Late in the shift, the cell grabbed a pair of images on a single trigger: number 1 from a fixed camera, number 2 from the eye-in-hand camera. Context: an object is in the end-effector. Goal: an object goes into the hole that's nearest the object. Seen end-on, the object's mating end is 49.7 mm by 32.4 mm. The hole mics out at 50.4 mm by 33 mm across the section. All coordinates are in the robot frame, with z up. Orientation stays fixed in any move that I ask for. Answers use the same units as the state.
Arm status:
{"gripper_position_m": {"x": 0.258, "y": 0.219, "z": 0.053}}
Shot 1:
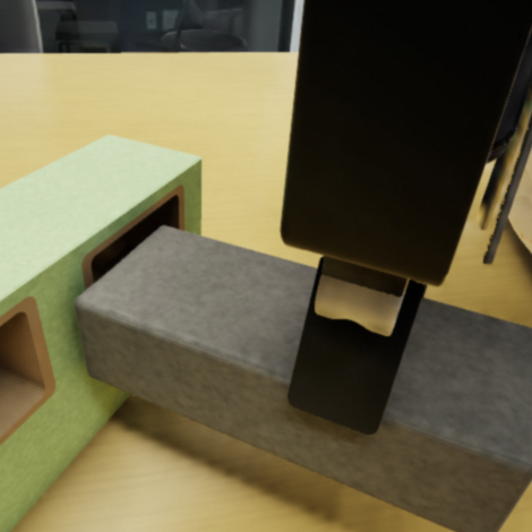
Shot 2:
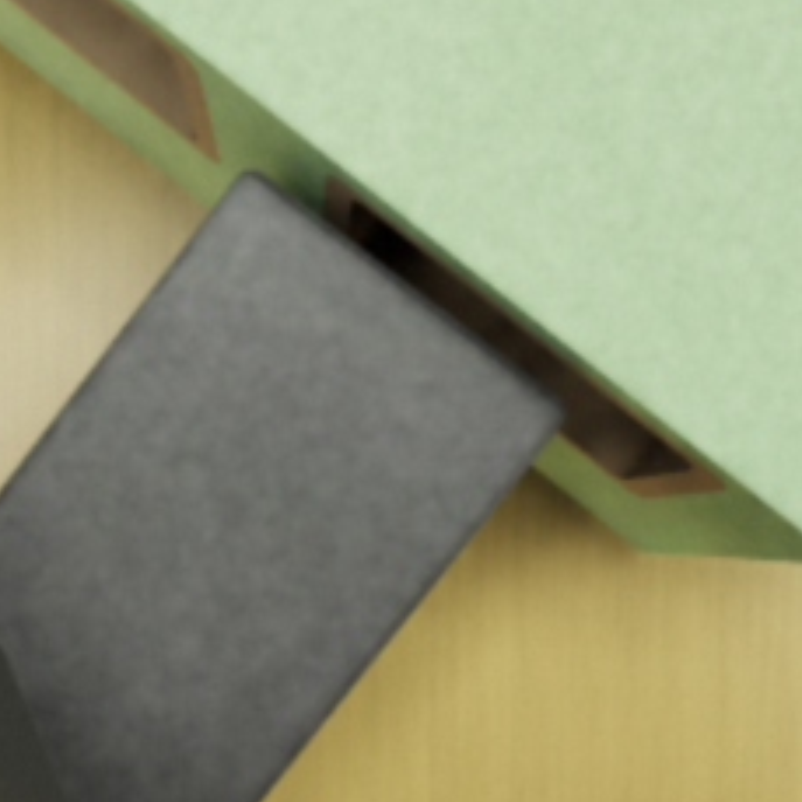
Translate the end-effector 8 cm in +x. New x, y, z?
{"x": 0.338, "y": 0.219, "z": 0.053}
